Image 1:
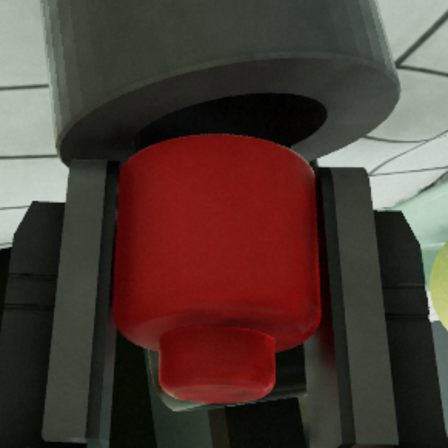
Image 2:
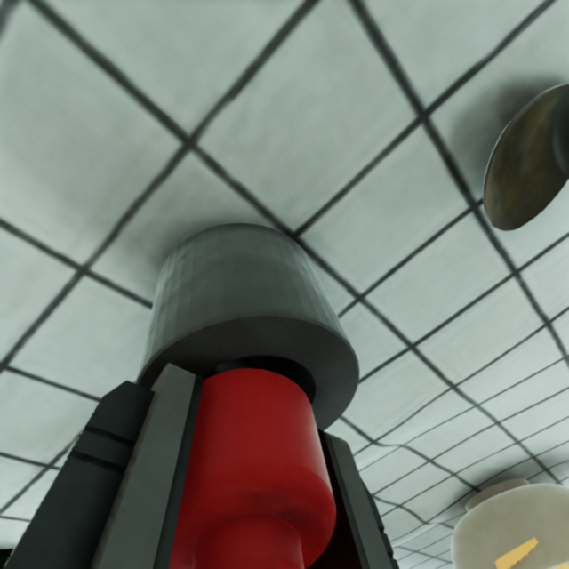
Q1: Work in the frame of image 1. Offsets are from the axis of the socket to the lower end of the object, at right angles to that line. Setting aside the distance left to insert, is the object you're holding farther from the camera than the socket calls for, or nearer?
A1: Nearer

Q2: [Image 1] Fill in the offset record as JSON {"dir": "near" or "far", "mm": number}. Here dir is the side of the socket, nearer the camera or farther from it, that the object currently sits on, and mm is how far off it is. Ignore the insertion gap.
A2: {"dir": "near", "mm": 1}

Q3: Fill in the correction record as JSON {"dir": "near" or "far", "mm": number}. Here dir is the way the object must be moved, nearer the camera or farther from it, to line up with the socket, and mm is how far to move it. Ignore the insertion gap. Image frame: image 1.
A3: {"dir": "far", "mm": 1}

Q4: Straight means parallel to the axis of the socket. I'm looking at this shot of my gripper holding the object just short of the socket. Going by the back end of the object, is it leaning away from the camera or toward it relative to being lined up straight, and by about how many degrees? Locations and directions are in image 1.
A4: Toward the camera, 10°

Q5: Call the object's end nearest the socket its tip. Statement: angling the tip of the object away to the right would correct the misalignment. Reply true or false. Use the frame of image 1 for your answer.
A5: false

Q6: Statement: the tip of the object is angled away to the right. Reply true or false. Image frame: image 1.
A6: true

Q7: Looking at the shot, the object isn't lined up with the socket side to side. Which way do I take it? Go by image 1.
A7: Right
